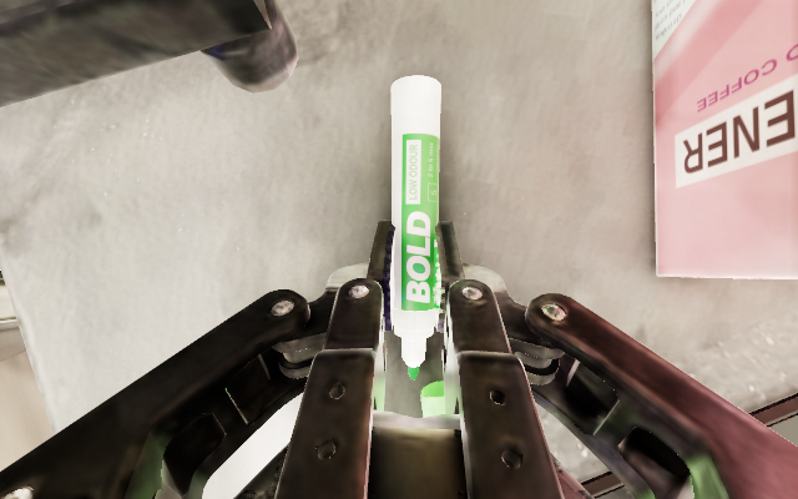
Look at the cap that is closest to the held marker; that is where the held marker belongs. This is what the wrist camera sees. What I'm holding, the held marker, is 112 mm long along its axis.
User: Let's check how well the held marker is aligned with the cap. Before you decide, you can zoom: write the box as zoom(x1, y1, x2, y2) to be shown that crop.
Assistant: zoom(330, 270, 480, 420)
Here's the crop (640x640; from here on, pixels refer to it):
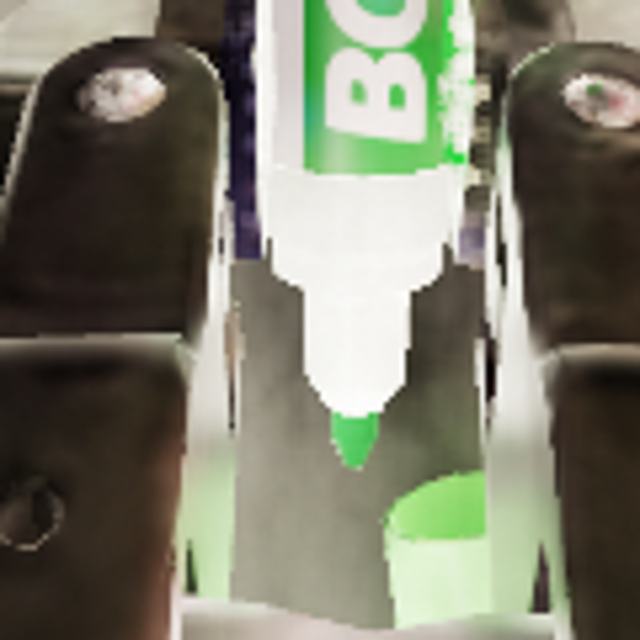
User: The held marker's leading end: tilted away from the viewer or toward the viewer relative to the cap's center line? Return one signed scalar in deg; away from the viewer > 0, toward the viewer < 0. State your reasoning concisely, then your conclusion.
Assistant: If it were straight, the held marker would be seen about 71° from end-on
It's seen about 63° from end-on
Its back end leans 71 - 63 = 8° toward the viewer, so its leading end points away from the viewer
So: 8
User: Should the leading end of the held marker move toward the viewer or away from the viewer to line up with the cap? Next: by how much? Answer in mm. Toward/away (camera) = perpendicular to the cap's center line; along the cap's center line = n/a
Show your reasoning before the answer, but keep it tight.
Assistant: Leading end at [354, 464], cap at [465, 504]
Gap along the axis ≈ 4.2 mm
Pushed straight in, it lands at [364, 509]
Its miss has a component of 16.4 px away from the viewer
Scale that way ≈ 4.3 px/mm
Offset = 16.4 / 4.3 = 3.8 mm
So: 3.8 mm toward
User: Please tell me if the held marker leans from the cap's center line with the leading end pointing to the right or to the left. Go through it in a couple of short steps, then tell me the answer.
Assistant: Leading end at [354, 464]
30 mm back along its center line: [357, 151]
If it were straight, that would be at [287, 149]
The difference has a component of 68.8 px to the right
At about 10.71 px/mm, that's 68.8 / 10.71 = 6.4 mm
Its back end leans asin(6.4 / 30) = 12° that way, so its leading end points to the left
So: Left
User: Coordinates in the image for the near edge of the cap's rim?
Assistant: [475, 536]
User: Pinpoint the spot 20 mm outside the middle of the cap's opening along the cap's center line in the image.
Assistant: [417, 286]
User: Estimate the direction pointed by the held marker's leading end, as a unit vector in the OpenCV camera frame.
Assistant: [0.00, 1.00, 0.08]
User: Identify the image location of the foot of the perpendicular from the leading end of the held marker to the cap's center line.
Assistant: [454, 458]
